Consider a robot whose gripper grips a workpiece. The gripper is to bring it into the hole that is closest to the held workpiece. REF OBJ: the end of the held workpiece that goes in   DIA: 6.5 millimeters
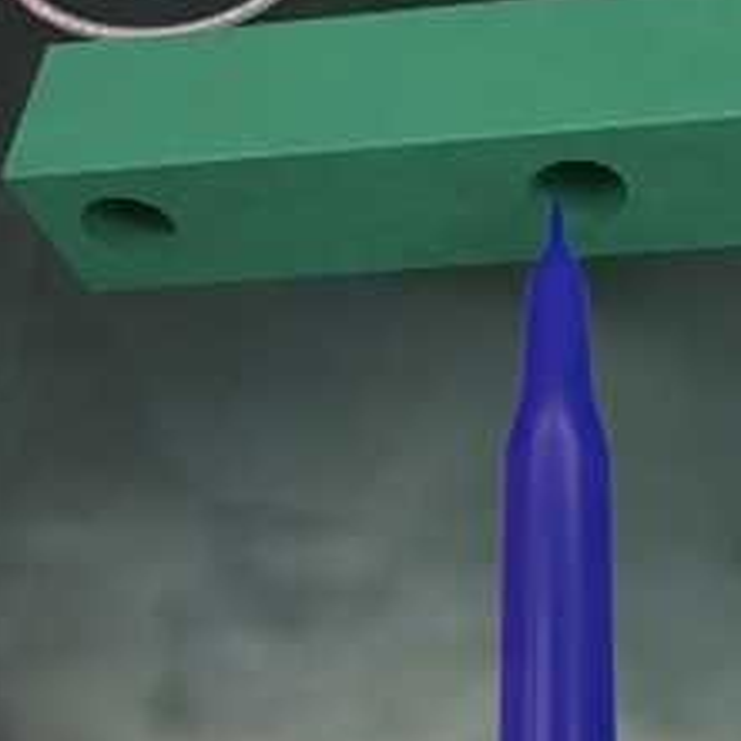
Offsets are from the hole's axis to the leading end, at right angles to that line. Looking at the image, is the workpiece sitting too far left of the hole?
Yes

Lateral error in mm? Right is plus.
-2.1 mm

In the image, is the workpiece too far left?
Yes

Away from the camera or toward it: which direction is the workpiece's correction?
Away from the camera.

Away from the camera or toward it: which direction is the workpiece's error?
Toward the camera.

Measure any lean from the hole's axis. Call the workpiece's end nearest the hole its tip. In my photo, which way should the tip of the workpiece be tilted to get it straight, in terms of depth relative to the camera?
Away from the camera
